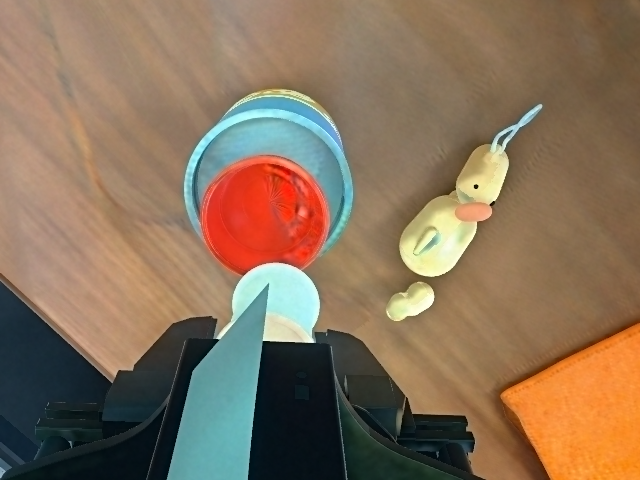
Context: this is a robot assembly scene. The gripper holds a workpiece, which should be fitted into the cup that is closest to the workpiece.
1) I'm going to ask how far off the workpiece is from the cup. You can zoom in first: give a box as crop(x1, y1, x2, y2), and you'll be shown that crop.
crop(140, 30, 500, 390)
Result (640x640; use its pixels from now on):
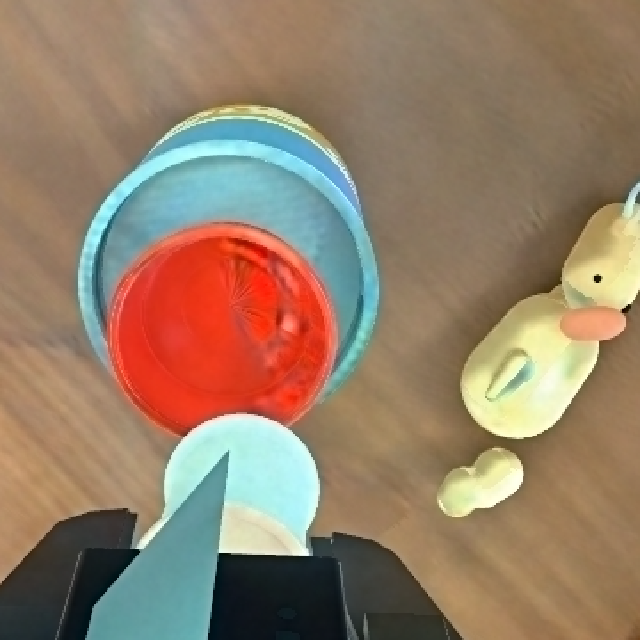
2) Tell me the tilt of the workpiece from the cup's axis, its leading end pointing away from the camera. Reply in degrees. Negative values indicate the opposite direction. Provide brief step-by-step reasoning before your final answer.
Leading end at x=242, y=487
30 mm back along its center line: x=230, y=547
If it were straight, that would be at x=233, y=560
The difference has a component of 12.4 px toward the camera
At about 5.43 px/mm, that's 12.4 / 5.43 = 2.3 mm
Its back end leans asin(2.3 / 30) = 4° that way, so its leading end points away from the camera
Answer: 4
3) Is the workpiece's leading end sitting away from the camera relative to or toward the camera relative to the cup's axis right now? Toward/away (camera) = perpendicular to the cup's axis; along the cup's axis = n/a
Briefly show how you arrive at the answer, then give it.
Leading end at x=242, y=487, cup at x=221, y=339
Gap along the axis ≈ 27.2 mm
Pushed straight in, it lands at x=248, y=434
Its miss has a component of 89.0 px away from the camera
Scale that way ≈ 4.53 px/mm
Offset = 89.0 / 4.53 = 19.6 mm
Answer: Away
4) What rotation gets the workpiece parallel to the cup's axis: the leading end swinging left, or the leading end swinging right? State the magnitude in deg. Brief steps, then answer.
Leading end at x=242, y=487
30 mm back along its center line: x=230, y=547
If it were straight, that would be at x=233, y=560
The difference has a component of 5.0 px left
At about 6.04 px/mm, that's 5.0 / 6.04 = 0.8 mm
Its back end leans asin(0.8 / 30) = 2° that way, so its leading end points right
Answer: Left, 2°
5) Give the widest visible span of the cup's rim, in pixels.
209 px
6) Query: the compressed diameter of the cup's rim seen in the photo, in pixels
198 px
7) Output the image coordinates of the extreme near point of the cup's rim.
x=238, y=238
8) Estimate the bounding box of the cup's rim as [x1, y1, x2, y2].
[117, 237, 326, 436]
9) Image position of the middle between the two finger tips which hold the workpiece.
x=223, y=562
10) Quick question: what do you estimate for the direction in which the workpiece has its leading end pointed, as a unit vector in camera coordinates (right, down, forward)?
[0.00, -0.24, 0.97]
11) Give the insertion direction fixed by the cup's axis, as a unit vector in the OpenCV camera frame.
[-0.01, -0.32, 0.95]
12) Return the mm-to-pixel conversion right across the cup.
4.9
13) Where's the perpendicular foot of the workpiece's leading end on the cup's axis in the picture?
x=212, y=383
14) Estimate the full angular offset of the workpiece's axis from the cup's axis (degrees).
5°
